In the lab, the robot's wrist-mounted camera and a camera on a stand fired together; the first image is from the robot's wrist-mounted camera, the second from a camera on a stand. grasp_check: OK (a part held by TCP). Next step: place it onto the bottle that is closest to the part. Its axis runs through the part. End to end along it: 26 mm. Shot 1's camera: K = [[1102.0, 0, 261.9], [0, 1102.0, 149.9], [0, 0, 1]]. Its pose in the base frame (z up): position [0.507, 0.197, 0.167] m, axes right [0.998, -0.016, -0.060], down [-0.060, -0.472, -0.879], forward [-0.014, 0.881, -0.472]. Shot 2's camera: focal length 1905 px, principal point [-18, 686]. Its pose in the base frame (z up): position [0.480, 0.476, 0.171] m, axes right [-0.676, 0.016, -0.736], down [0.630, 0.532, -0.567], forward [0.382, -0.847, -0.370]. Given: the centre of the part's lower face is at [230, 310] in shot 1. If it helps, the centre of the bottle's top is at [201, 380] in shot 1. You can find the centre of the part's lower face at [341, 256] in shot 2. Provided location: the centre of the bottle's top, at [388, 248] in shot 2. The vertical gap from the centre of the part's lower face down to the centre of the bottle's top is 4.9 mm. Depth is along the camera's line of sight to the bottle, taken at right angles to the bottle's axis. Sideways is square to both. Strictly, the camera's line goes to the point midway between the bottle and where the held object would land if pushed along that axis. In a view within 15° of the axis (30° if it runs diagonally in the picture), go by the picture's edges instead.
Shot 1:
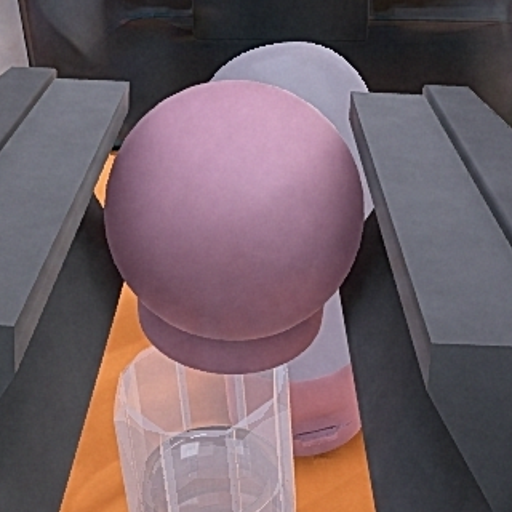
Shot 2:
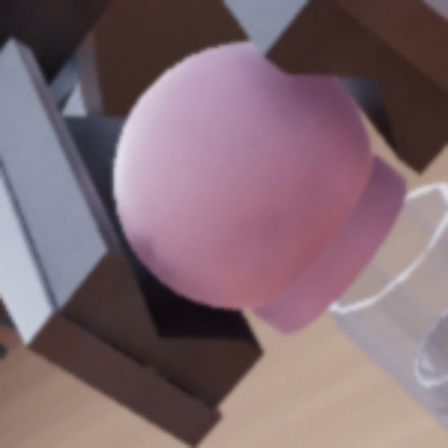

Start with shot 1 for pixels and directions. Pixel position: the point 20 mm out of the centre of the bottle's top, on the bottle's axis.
[182, 214]

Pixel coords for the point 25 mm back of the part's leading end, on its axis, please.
[239, 104]

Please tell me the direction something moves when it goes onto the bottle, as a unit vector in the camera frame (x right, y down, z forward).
[0.06, 0.88, 0.47]

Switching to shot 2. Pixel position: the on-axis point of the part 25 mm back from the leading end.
[148, 103]

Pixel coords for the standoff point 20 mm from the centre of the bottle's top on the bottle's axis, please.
[256, 116]

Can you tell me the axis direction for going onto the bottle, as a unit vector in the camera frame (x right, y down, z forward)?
[0.74, 0.57, 0.37]

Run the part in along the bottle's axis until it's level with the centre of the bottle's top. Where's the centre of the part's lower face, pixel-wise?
[373, 288]

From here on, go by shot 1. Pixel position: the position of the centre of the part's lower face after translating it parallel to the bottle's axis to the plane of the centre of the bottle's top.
[233, 347]

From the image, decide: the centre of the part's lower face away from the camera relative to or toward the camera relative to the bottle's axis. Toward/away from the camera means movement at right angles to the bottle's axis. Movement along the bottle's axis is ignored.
Away

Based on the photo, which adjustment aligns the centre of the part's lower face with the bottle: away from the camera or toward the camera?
Toward

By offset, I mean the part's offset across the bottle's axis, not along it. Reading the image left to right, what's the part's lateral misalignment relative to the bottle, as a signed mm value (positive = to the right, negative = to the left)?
+3.7 mm

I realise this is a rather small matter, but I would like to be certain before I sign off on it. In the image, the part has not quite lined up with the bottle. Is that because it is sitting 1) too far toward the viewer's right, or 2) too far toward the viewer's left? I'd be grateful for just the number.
1

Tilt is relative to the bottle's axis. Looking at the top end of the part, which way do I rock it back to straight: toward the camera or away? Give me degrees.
Away from the camera, 5°

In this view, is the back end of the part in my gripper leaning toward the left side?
No

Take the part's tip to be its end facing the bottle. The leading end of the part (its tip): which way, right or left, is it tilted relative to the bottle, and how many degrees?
Left, 6°

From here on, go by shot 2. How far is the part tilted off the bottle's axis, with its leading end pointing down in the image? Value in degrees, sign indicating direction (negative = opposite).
-6

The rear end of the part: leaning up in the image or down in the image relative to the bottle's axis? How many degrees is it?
Down, 6°
